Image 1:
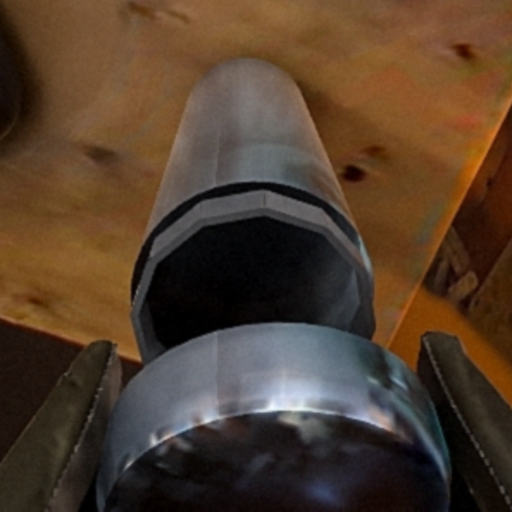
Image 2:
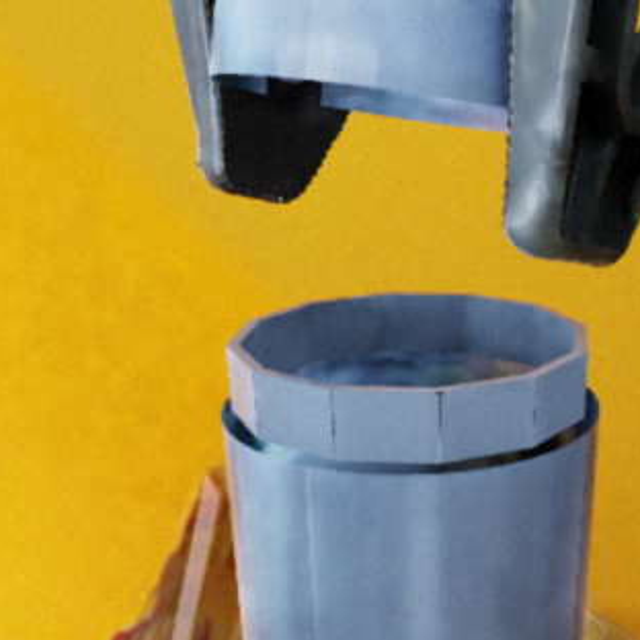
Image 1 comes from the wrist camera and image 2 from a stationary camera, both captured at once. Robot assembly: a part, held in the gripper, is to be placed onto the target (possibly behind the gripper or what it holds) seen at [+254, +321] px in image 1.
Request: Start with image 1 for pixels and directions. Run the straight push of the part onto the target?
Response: Not yet. Swing the part's rear end 13° towards the camera, pivoting on its leading end. Shift the part 1.7 mm left and 3.5 mm towards the camera. Then slide it straight on.
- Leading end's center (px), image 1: (272, 443)
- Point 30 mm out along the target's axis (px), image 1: (260, 458)
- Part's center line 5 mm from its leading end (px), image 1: (274, 479)
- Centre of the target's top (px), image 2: (408, 334)
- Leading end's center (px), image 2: (417, 111)
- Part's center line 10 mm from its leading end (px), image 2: (431, 10)
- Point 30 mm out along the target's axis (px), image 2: (405, 49)
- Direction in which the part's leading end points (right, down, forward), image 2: [-0.14, 0.93, 0.34]
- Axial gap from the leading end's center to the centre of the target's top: 23.8 mm
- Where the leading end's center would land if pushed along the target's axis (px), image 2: (419, 326)
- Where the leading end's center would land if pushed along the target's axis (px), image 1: (265, 338)
